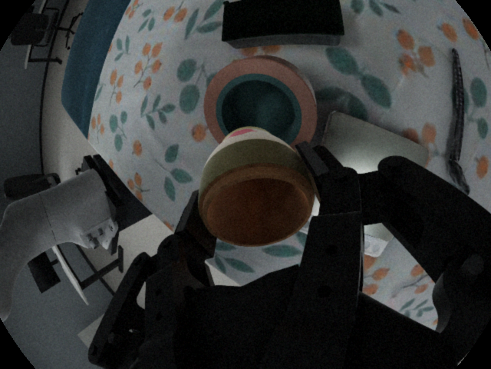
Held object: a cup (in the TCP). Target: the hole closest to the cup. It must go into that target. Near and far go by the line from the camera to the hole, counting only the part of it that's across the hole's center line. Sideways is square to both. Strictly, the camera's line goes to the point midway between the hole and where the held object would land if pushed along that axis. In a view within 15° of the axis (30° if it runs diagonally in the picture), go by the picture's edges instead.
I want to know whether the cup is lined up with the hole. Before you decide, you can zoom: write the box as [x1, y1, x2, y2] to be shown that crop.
[120, 40, 350, 270]
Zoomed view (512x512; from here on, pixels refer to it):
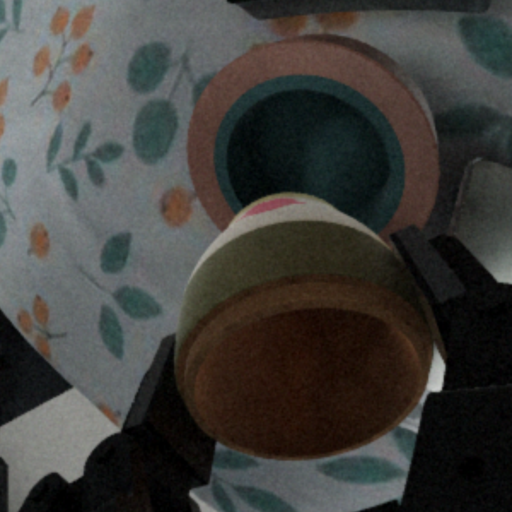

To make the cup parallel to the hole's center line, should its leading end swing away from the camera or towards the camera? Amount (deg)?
11° towards

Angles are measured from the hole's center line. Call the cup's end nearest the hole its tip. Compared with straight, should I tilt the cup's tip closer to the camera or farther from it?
Closer to the camera.

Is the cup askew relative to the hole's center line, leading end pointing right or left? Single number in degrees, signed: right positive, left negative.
-18

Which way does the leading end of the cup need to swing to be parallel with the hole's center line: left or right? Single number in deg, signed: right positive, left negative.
18

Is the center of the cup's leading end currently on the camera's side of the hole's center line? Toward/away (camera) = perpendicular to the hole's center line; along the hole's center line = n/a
no

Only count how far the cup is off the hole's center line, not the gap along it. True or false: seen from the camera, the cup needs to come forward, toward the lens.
True

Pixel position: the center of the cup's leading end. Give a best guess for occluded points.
x=288, y=252

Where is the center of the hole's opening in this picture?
x=305, y=171

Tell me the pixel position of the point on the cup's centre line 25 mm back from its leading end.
x=295, y=303

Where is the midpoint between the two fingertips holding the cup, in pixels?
x=299, y=318

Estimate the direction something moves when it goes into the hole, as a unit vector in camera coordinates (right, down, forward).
[0.28, -0.65, 0.70]

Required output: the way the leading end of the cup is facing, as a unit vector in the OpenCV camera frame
[-0.07, -0.65, 0.75]

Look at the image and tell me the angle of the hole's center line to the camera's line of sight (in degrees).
26

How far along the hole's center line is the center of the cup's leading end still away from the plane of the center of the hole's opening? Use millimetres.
29.7 mm

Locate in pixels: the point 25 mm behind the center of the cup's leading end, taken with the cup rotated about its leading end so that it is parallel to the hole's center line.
x=262, y=303

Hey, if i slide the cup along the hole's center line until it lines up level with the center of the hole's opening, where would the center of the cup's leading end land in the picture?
x=310, y=208

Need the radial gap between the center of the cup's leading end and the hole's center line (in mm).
14.3
